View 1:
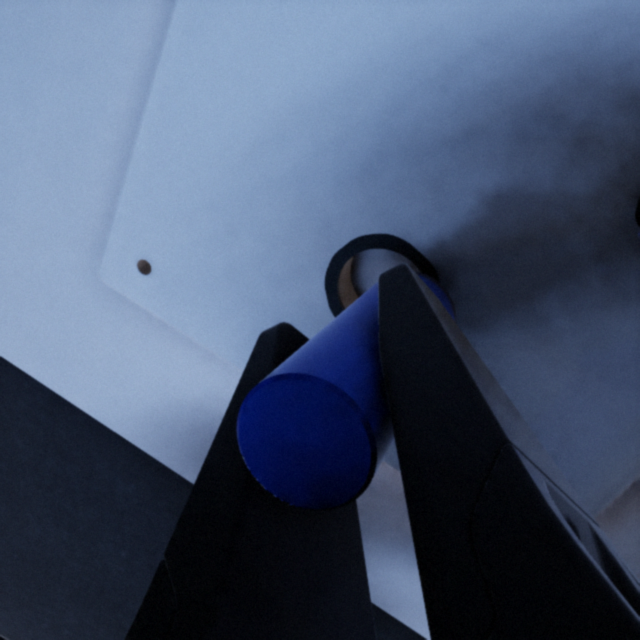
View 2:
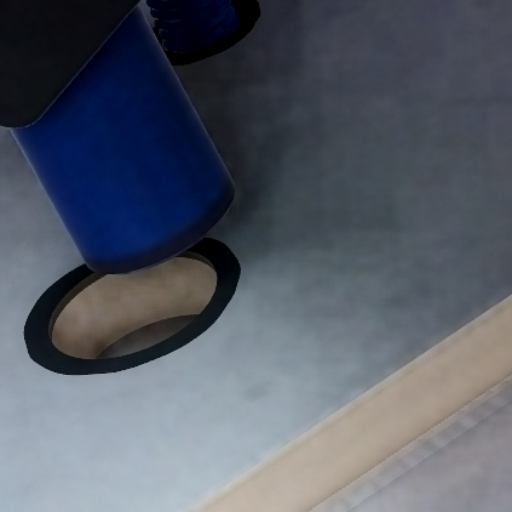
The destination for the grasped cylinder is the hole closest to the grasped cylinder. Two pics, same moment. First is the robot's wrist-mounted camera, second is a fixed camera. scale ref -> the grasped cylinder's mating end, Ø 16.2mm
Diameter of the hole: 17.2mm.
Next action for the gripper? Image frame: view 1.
Tilt the grasped cylinder's rear end 8.3° toward the bottom of the picture, pivoting on its leading end. Shift the grasped cylinder 6.4 mm to the left and 1.3 mm toward the top of the picture. Then slide it straight in.

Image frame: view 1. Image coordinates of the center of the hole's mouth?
(381, 293)

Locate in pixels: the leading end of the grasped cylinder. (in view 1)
(409, 315)

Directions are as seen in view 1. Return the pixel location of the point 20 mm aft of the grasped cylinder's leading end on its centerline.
(378, 353)

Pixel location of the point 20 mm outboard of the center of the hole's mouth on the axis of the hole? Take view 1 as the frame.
(346, 342)

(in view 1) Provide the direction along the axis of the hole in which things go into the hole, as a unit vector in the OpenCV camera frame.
[0.35, -0.42, 0.84]

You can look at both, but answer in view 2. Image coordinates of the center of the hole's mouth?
(132, 303)

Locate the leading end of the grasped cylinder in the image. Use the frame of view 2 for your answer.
(161, 226)

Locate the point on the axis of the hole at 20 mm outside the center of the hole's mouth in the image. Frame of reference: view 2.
(60, 133)

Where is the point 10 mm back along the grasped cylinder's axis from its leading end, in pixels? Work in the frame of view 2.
(114, 142)

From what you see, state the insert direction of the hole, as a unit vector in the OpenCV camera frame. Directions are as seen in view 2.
[0.36, 0.76, 0.53]

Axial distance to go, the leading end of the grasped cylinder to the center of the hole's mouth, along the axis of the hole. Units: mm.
4.5 mm

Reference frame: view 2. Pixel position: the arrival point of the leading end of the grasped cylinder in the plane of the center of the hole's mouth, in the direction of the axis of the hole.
(177, 264)

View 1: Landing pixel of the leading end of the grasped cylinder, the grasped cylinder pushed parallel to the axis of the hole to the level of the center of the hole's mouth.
(415, 305)

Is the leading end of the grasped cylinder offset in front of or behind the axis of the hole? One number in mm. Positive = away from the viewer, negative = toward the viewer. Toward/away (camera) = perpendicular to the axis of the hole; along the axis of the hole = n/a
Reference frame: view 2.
+3.6

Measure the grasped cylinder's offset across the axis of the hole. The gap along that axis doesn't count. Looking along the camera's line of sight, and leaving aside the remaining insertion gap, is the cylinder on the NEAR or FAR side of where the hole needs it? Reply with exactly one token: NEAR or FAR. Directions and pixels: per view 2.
FAR
